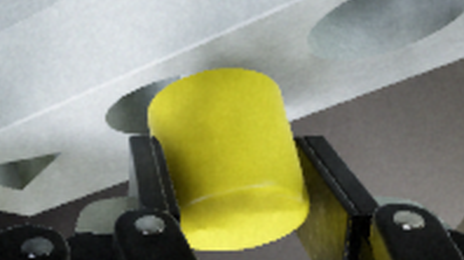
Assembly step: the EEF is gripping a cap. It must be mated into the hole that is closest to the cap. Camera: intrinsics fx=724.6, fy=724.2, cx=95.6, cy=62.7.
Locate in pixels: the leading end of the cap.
[213, 107]

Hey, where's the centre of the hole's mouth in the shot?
[176, 106]

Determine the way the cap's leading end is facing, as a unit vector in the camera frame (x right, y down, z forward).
[-0.07, -0.80, 0.60]

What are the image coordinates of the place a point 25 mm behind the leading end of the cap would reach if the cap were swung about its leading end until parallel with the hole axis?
[242, 210]

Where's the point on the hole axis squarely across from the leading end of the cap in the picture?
[180, 121]

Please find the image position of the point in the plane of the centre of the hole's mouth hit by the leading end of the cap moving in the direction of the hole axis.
[209, 91]

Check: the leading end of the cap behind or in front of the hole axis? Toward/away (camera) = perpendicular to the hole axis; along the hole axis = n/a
In front

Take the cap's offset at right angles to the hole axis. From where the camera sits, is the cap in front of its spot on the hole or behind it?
in front

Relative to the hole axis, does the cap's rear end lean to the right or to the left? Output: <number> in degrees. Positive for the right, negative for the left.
-3

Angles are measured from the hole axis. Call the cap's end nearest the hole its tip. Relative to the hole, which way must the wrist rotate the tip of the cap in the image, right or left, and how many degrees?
Left, 3 degrees

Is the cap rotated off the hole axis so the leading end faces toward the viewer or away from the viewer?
Away

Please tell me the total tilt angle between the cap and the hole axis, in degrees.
12°
